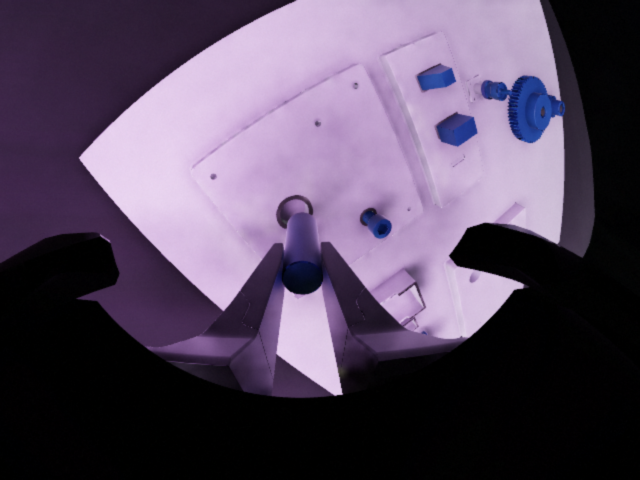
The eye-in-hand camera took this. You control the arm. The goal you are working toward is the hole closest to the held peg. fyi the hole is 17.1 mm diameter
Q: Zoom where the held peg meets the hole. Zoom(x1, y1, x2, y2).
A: zoom(260, 160, 400, 300)
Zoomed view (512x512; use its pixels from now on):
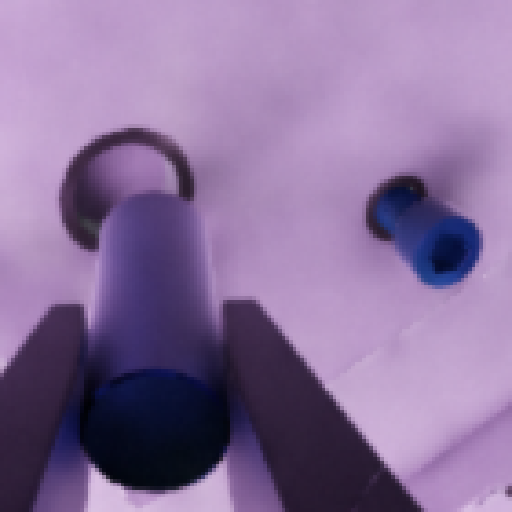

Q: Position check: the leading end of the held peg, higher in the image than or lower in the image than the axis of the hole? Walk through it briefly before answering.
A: Leading end at x=154, y=240, hole at x=127, y=195
Gap along the axis ≈ 14.1 mm
Pushed straight in, it lands at x=130, y=203
Its miss has a component of 8.8 px toward the bottom of the picture
Scale that way ≈ 5.81 px/mm
Offset = 8.8 / 5.81 = 1.5 mm
So: lower

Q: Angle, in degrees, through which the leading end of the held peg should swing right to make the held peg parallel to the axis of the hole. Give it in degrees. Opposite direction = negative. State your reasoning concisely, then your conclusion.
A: Leading end at x=154, y=240
30 mm back along its center line: x=155, y=343
If it were straight, that would be at x=219, y=342
The difference has a component of 62.5 px left
At about 7.97 px/mm, that's 62.5 / 7.97 = 7.8 mm
Its back end leans asin(7.8 / 30) = 15° that way, so its leading end points right
So: -15
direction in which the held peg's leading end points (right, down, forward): [-0.06, -0.46, 0.89]
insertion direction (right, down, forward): [-0.32, -0.46, 0.83]
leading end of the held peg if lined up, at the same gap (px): x=150, y=231
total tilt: 15°
